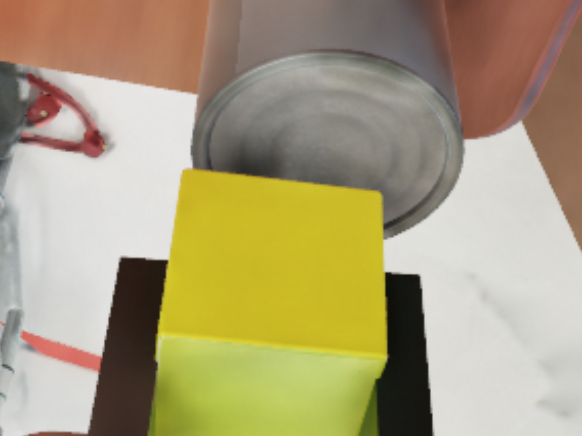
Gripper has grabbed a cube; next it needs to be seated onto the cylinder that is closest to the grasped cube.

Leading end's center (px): (270, 243)
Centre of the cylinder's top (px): (327, 156)
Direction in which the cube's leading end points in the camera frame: [0.00, -0.70, 0.71]
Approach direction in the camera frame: [-0.01, -0.68, 0.73]
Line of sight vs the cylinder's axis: 44 degrees
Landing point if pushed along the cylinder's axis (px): (273, 180)
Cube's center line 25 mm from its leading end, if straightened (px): (263, 383)
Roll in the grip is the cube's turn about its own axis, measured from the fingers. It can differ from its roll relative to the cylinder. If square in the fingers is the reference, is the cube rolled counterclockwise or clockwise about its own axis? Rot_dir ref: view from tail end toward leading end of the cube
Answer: Clockwise
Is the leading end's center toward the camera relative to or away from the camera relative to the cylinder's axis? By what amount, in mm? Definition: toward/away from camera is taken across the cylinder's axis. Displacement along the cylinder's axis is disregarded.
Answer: Away, 5.5 mm
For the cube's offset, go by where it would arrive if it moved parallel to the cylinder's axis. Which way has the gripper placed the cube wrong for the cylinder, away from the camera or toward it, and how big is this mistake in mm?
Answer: Away from the camera, 5.5 mm.
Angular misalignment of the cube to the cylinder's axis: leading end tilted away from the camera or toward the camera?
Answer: Toward
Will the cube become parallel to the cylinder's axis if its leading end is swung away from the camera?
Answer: Yes
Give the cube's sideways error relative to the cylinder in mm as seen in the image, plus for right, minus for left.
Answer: -8.7 mm
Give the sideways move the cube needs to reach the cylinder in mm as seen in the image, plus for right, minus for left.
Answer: +8.7 mm
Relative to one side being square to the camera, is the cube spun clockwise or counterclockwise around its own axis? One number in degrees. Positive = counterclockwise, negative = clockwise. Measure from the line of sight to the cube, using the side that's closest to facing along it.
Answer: -5
